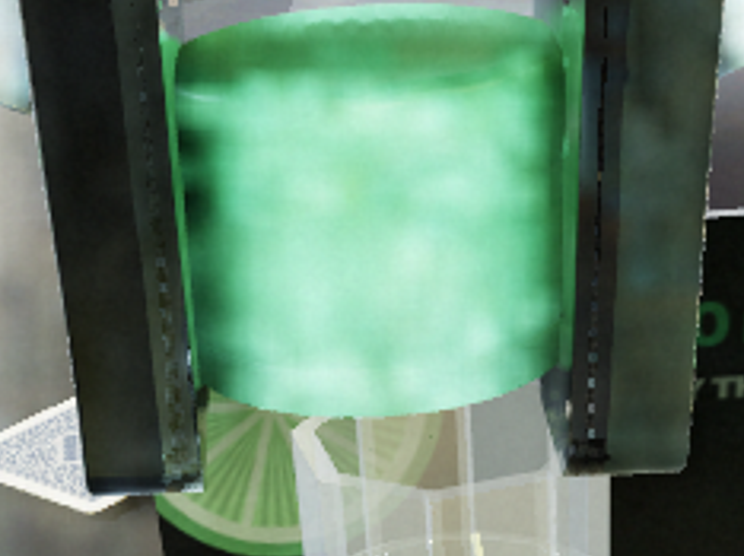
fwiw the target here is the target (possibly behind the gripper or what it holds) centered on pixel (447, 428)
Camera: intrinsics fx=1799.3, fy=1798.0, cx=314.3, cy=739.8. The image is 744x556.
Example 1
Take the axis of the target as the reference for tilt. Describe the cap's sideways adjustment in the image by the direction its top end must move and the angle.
Left, 2°

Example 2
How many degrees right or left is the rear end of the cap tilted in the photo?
2° right.

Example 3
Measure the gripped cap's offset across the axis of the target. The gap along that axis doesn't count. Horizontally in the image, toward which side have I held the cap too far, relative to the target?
The left.

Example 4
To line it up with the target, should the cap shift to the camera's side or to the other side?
the camera's side
